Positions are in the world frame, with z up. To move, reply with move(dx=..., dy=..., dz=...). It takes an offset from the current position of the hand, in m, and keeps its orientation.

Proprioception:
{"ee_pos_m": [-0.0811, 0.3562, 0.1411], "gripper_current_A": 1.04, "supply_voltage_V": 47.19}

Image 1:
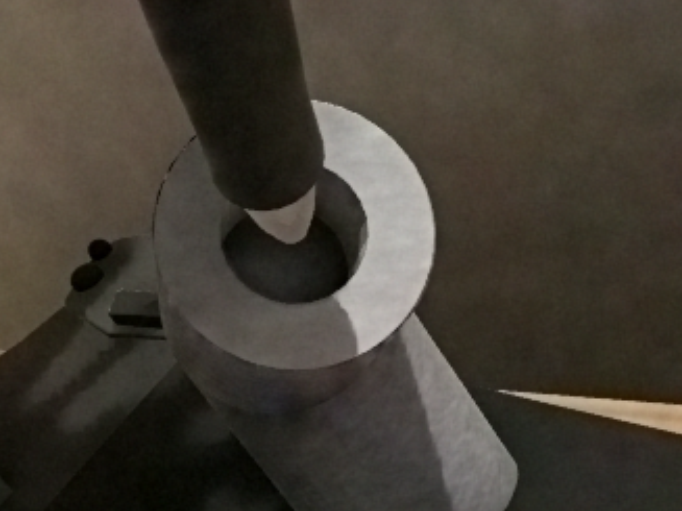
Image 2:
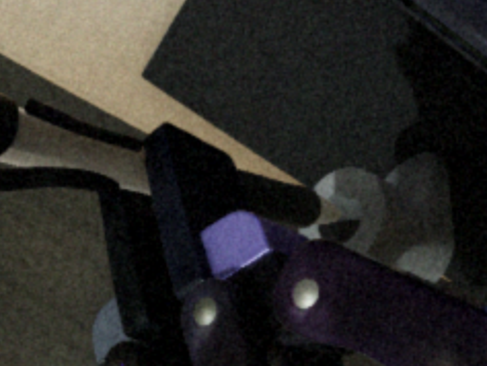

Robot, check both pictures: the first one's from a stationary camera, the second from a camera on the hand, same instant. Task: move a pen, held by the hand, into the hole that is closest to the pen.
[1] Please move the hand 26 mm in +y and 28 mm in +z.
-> move(dx=0.0000, dy=0.0260, dz=0.0280)
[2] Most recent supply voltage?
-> 47.19 V
